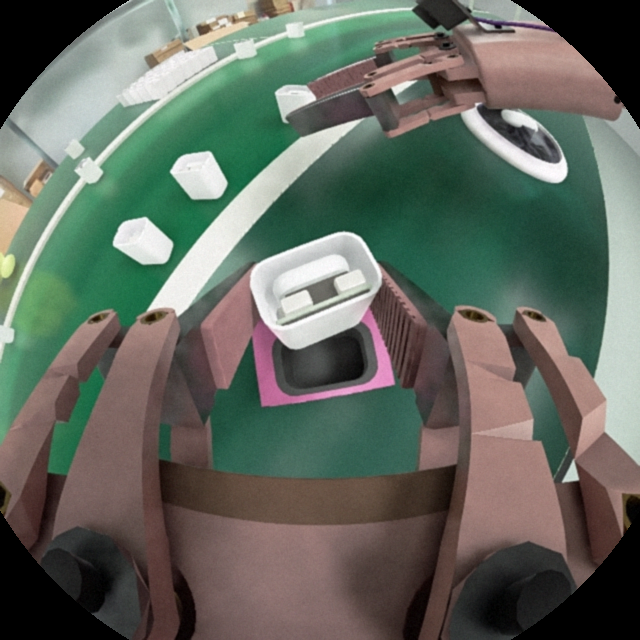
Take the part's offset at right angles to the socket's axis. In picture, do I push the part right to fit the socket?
Yes
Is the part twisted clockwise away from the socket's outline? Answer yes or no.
No
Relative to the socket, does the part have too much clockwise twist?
No.
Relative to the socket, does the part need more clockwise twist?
Yes.
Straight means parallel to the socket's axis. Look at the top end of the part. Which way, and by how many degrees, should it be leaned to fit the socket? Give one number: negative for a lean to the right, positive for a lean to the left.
+5°
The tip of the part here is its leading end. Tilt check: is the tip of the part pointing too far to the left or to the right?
left
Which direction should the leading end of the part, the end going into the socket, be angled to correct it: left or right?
right
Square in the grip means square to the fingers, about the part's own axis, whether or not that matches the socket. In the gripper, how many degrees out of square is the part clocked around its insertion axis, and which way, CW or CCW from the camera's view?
23° CCW
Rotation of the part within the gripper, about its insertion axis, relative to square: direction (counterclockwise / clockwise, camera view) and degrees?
counterclockwise, 23°
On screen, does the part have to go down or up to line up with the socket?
Down
